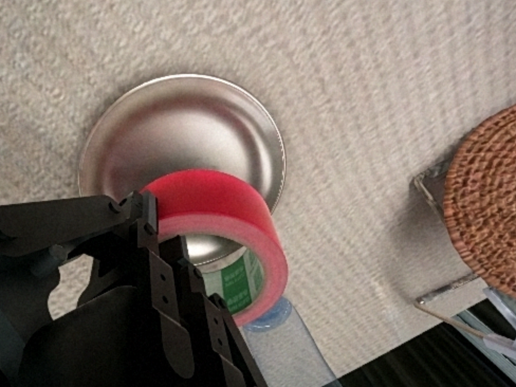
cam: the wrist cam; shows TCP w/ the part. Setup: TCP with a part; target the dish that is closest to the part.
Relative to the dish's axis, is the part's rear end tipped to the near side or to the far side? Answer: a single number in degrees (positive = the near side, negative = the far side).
-2

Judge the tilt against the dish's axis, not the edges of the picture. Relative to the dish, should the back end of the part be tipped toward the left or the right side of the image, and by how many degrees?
Toward the right side, 11 degrees

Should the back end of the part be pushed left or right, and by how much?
Right, 11°

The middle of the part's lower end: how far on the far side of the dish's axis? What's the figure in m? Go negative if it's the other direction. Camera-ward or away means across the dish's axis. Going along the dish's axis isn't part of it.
0.0294

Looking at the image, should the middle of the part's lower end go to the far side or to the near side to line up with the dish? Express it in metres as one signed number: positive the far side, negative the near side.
-0.0294
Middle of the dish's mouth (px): [186, 189]
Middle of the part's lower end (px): [197, 236]
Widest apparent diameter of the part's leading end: 147 px
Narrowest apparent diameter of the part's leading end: 115 px
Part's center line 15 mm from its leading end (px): [198, 250]
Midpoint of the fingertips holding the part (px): [151, 223]
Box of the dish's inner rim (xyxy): [82, 79, 282, 266]
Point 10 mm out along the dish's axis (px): [189, 196]
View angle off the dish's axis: 28°
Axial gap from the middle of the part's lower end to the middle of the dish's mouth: 0.0137 m
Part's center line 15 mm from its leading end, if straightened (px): [202, 249]
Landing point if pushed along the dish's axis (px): [194, 225]
